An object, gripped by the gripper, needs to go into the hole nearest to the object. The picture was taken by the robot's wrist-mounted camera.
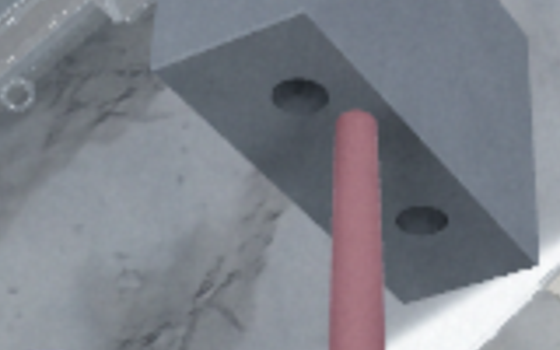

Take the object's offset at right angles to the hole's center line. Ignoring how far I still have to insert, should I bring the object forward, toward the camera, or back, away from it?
I should bring it back.
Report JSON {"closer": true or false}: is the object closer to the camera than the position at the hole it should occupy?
{"closer": true}
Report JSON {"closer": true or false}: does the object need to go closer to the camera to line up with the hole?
{"closer": false}
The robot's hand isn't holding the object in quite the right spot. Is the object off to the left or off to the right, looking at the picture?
It's off to the right.
